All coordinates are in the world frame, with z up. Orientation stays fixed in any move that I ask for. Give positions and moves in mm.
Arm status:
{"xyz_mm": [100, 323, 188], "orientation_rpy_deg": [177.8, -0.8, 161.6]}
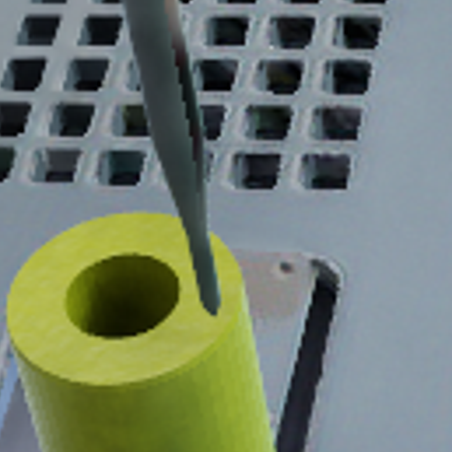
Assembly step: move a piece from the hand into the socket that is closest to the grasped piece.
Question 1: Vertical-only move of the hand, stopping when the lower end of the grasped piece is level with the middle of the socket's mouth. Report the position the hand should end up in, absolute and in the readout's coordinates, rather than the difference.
[100, 323, 187]
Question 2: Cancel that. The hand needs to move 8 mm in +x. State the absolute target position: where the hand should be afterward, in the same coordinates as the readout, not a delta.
[108, 323, 188]
